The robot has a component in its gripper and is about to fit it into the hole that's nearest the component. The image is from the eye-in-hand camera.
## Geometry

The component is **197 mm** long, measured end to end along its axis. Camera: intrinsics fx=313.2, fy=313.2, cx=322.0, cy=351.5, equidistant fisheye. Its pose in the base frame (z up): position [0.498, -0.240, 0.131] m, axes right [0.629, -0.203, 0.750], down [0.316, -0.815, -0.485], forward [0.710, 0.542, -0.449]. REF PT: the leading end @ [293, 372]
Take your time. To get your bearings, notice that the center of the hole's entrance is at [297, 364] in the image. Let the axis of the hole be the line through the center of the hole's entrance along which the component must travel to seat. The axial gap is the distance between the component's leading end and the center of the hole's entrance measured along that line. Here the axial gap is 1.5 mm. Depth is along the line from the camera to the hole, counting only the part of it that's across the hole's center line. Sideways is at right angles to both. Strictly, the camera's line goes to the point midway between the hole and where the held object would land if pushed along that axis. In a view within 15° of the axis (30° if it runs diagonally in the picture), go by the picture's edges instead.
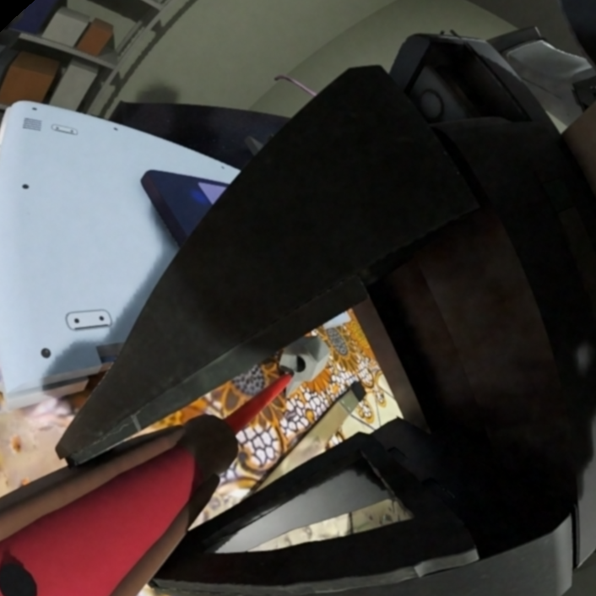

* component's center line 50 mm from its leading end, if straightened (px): [253, 406]
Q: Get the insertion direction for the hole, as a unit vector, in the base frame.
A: [0.76, 0.65, 0.00]
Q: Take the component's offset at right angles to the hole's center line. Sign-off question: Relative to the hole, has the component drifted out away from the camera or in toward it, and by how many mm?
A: Out away from the camera, 5.6 mm
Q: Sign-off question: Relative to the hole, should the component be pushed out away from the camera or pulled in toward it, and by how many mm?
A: In toward the camera, 5.6 mm
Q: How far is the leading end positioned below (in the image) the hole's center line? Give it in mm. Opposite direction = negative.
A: 2.6
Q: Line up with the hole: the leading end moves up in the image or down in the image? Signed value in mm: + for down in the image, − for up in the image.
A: -2.6
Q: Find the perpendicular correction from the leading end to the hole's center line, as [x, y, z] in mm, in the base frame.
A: [-2.0, 2.4, 5.4]
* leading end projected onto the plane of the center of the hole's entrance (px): [294, 371]
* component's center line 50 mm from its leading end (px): [267, 391]
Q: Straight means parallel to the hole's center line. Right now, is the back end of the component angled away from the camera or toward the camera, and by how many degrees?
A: Toward the camera, 14 degrees
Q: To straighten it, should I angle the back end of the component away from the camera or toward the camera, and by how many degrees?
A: Away from the camera, 14 degrees
